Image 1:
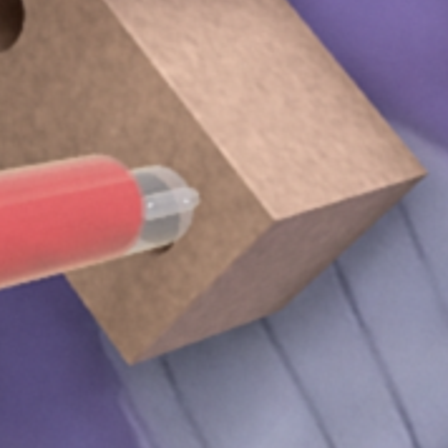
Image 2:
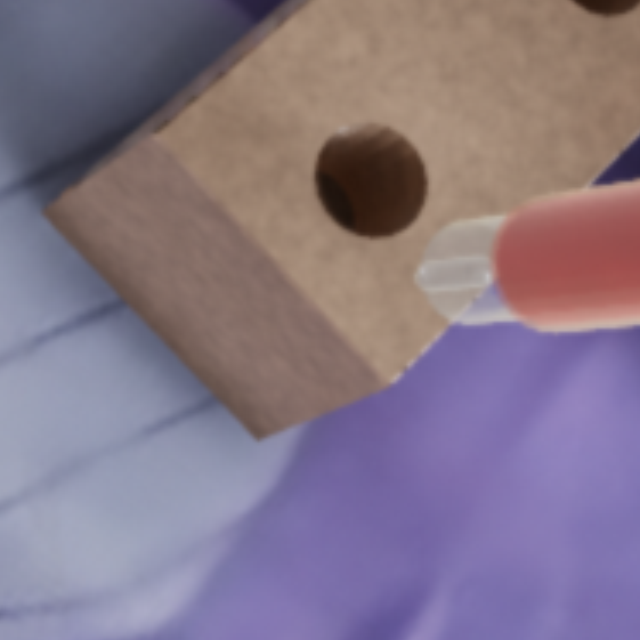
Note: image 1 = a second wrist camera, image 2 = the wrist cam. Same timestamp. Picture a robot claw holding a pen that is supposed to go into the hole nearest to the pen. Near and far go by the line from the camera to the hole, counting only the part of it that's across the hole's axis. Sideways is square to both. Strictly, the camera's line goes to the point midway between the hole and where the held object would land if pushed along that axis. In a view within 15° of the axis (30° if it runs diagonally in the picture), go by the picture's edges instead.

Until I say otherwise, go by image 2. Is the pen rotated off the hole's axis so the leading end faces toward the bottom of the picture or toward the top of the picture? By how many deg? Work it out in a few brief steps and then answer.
Leading end at (423, 277)
30 mm back along its center line: (615, 253)
If it were straight, that would be at (589, 199)
The difference has a component of 60.1 px toward the bottom of the picture
At about 13.9 px/mm, that's 60.1 / 13.9 = 4.3 mm
Its tail end leans asin(4.3 / 30) = 8° that way, so its leading end points toward the top of the picture
Answer: 8 degrees up
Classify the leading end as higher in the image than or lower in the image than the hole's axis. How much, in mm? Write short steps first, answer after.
Leading end at (423, 277), hole at (371, 180)
Gap along the axis ≈ 2.5 mm
Pushed straight in, it lands at (411, 283)
Its miss has a component of 110.0 px toward the bottom of the picture
Scale that way ≈ 12.41 px/mm
Offset = 110.0 / 12.41 = 8.9 mm
Answer: 8.9 mm lower
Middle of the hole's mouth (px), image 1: (143, 214)
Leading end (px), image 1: (193, 197)
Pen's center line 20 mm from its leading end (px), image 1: (92, 220)
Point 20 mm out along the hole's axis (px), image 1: (23, 248)
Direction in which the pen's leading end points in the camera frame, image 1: [0.63, -0.12, 0.77]
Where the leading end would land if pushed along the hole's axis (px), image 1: (207, 193)
